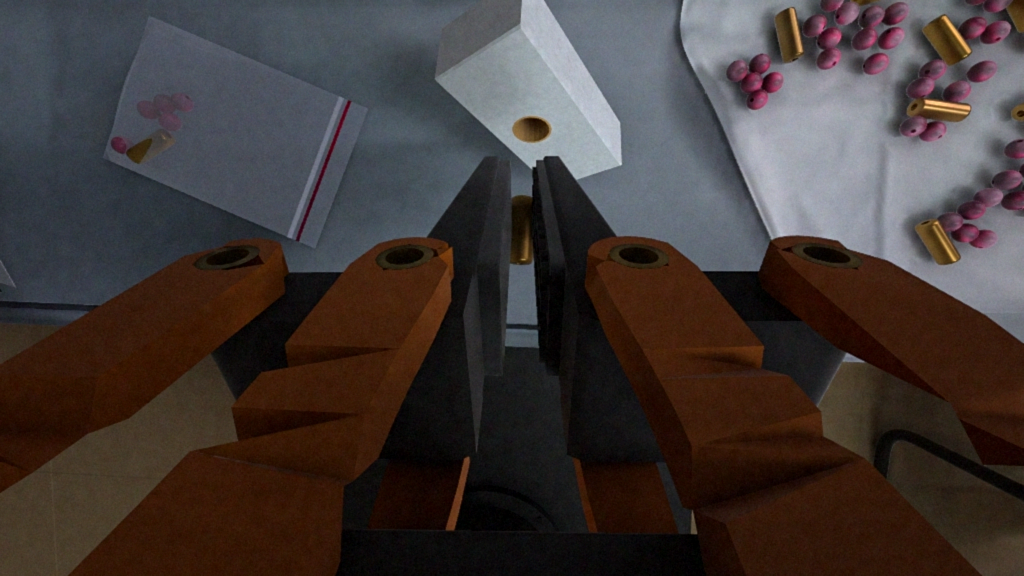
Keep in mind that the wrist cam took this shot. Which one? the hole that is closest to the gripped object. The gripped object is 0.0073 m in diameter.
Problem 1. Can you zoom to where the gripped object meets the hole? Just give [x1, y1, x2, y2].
[420, 80, 690, 350]
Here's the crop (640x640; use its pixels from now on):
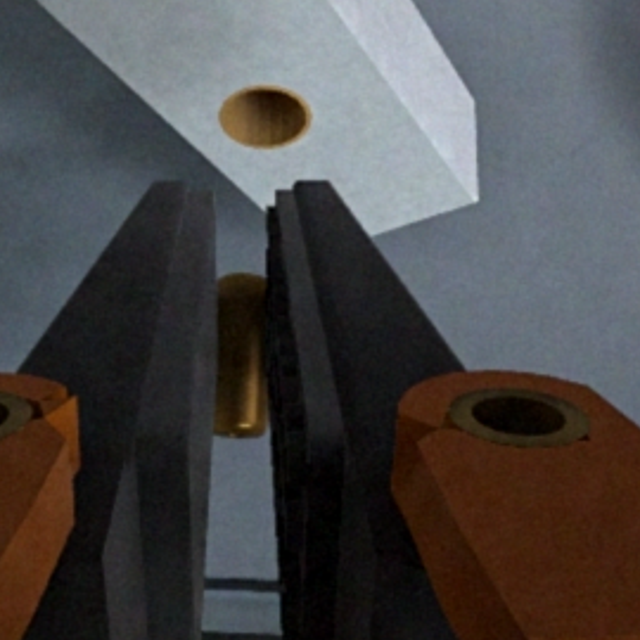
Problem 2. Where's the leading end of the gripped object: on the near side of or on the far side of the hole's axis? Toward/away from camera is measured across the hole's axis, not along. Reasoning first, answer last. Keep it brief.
Leading end at [244, 279], hole at [265, 118]
Gap along the axis ≈ 26.3 mm
Pushed straight in, it lands at [253, 102]
Its miss has a component of 15.3 px to the near side
Scale that way ≈ 5.24 px/mm
Offset = 15.3 / 5.24 = 2.9 mm
Answer: near side
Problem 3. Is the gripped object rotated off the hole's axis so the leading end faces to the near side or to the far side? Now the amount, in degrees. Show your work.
If it were straight, the gripped object would be seen about 59° from end-on
It's seen about 73° from end-on
Its rear end leans 73 - 59 = 14° to the far side, so its leading end points to the near side
Answer: 14° to the near side
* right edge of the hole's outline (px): [306, 120]
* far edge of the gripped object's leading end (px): [244, 287]
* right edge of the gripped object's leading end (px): [274, 280]
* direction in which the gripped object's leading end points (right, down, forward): [0.04, -1.00, 0.06]
